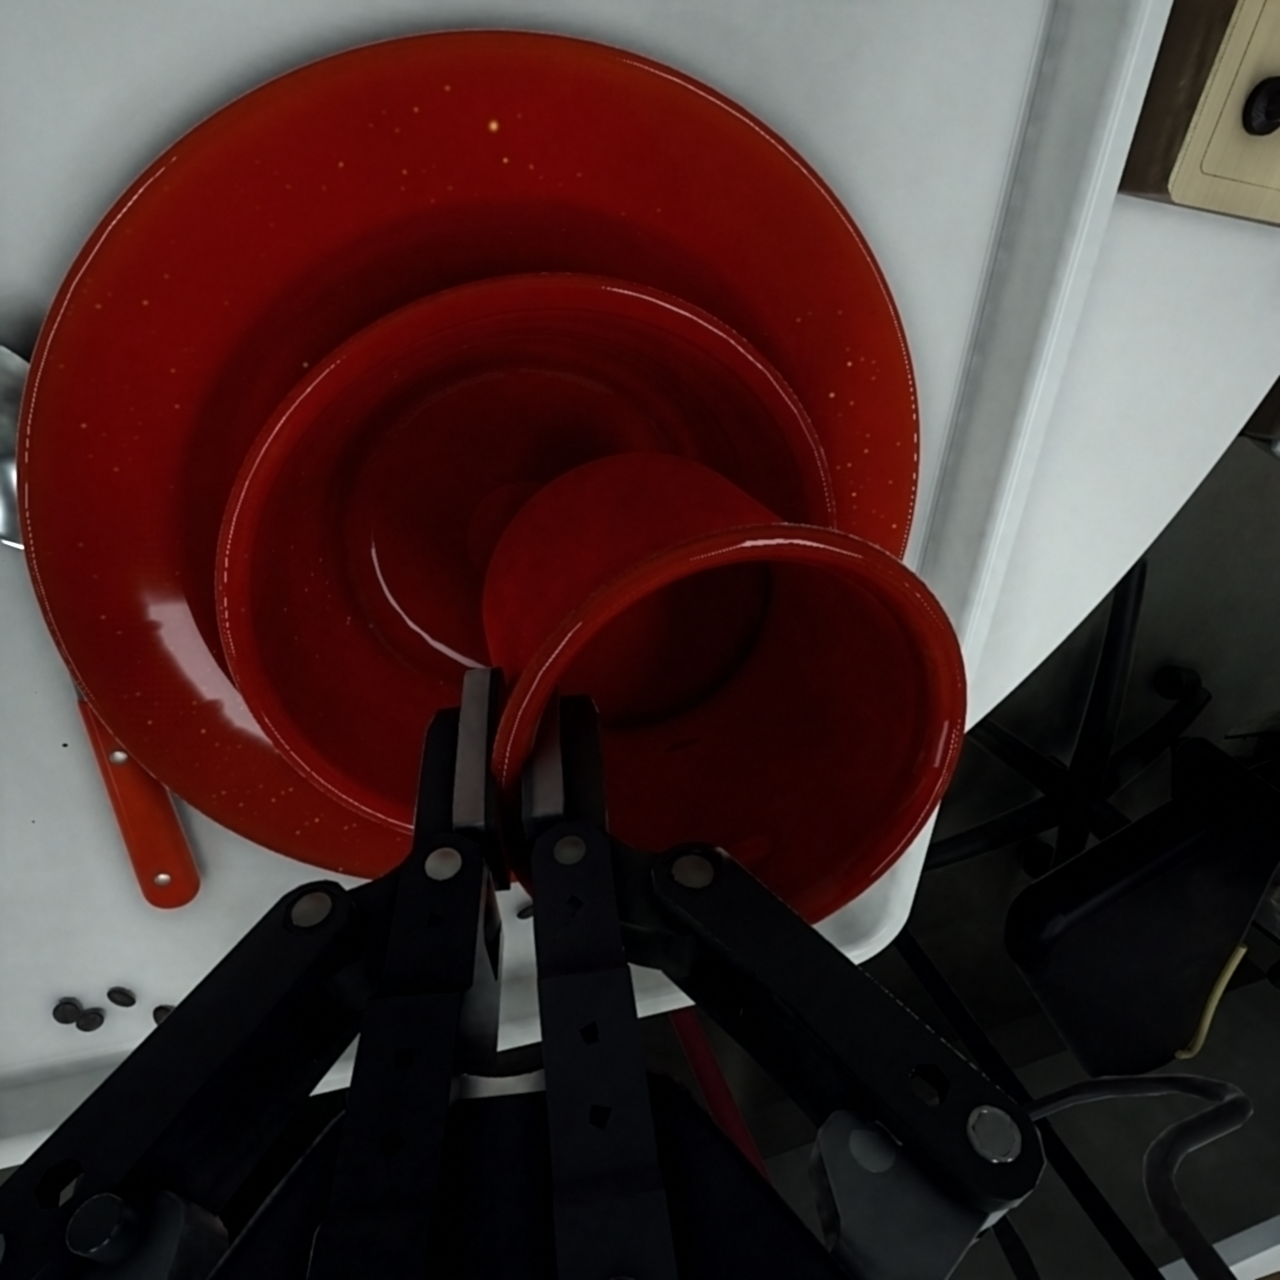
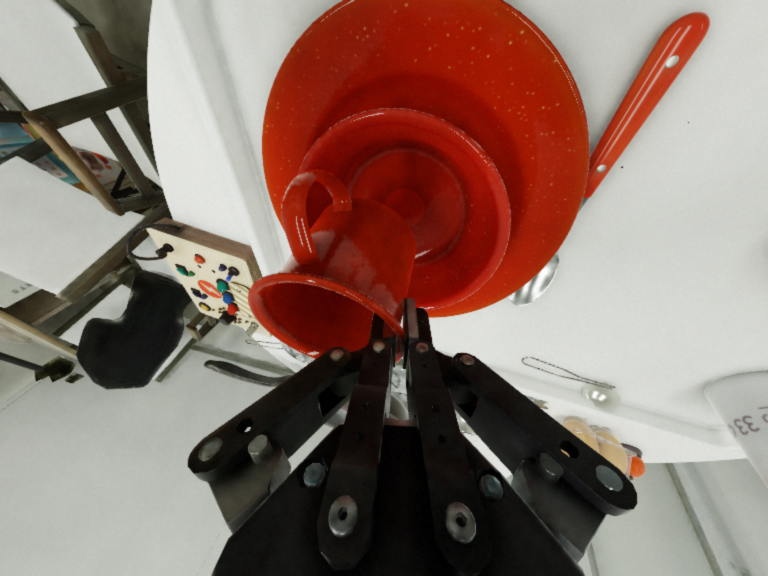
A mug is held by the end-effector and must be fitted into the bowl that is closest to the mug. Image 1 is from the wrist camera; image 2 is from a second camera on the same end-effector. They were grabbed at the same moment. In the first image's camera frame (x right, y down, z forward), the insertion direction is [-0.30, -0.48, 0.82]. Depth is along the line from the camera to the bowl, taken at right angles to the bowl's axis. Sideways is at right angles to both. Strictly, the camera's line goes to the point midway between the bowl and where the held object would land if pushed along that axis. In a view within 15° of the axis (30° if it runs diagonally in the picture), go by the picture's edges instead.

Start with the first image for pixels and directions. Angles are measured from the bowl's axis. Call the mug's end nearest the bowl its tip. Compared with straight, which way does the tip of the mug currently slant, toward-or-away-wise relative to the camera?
Away from the camera
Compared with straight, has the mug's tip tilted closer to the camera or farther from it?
Farther from the camera.
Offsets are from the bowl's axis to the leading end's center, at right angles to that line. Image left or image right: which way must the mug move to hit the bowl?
Image left
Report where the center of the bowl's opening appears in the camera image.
[559, 608]
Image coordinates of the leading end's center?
[632, 599]
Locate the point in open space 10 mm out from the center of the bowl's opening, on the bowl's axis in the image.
[567, 626]
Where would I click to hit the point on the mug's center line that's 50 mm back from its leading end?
[691, 687]
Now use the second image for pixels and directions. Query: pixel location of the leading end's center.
[366, 244]
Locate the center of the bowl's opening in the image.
[391, 241]
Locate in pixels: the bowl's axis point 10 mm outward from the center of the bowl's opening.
[388, 248]
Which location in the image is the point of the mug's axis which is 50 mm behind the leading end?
[345, 291]
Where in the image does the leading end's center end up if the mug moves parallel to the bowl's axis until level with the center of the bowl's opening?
[368, 240]
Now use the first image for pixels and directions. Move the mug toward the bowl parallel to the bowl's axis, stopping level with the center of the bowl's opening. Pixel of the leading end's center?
[626, 589]
